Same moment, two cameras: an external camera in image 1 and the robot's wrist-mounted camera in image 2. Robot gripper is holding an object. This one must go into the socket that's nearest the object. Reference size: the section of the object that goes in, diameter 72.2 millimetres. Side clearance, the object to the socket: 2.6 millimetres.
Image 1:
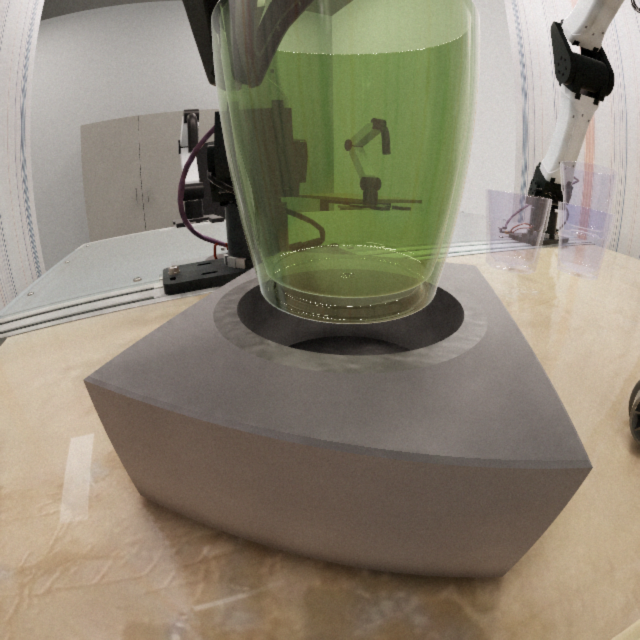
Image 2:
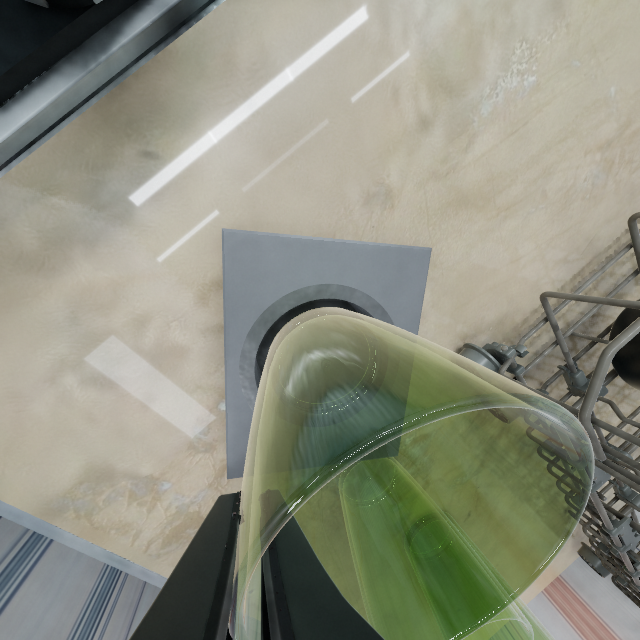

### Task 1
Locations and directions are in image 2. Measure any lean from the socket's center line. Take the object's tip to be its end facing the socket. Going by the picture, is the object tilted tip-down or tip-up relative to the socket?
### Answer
tip-up

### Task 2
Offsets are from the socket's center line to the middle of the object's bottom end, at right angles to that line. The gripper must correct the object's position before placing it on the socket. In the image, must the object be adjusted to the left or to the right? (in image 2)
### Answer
To the right

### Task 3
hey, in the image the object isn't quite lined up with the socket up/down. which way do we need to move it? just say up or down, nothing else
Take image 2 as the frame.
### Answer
down

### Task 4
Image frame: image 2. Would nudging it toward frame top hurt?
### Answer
Yes
